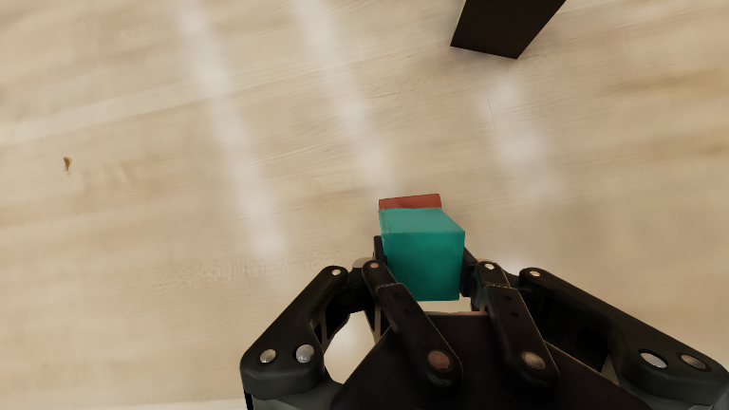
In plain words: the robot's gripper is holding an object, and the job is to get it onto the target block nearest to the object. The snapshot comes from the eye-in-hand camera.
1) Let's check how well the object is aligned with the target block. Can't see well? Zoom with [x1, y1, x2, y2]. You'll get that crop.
[350, 170, 480, 300]
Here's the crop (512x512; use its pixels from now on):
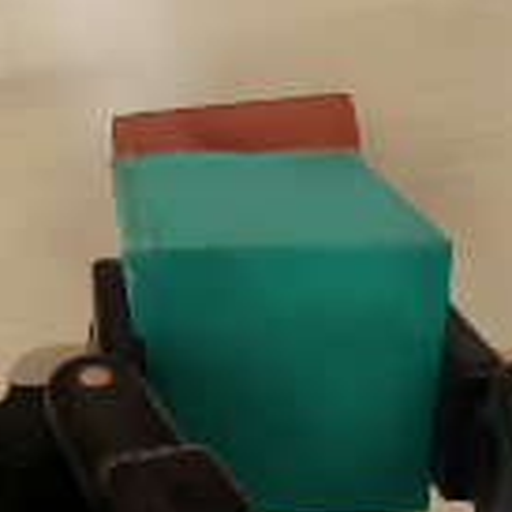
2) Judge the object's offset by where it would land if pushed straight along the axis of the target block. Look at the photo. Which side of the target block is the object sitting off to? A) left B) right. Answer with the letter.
A
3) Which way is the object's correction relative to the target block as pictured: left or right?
Right
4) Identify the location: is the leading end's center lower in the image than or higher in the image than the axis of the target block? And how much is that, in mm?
Lower, 6.5 mm
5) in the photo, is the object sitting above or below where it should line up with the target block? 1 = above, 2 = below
2
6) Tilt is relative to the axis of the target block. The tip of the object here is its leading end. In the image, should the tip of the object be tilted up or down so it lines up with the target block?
down
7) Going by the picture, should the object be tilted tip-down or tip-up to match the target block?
tip-down
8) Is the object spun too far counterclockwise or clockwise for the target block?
Clockwise
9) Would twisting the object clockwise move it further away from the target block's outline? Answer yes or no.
Yes
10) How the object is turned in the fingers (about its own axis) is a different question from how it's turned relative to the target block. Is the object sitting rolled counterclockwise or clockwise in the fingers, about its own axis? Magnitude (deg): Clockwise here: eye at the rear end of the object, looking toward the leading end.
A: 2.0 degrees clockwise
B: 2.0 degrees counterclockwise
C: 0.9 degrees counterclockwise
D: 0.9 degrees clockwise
B
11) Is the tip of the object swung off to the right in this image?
No.
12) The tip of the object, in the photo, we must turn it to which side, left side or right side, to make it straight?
right
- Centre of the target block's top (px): [241, 223]
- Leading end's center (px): [231, 263]
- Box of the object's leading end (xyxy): [109, 145, 357, 374]
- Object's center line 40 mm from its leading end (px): [277, 369]
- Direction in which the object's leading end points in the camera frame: [0.01, -0.26, 0.96]
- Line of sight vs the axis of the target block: 6.1 degrees
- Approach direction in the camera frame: [0.12, 0.01, 0.99]
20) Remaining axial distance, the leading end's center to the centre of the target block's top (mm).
Can't tell exactly when looking along the axis: roughly 2 to 23 mm. A look from the side would settle it.
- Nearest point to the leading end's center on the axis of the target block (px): [247, 229]
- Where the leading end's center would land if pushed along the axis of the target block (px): [226, 255]
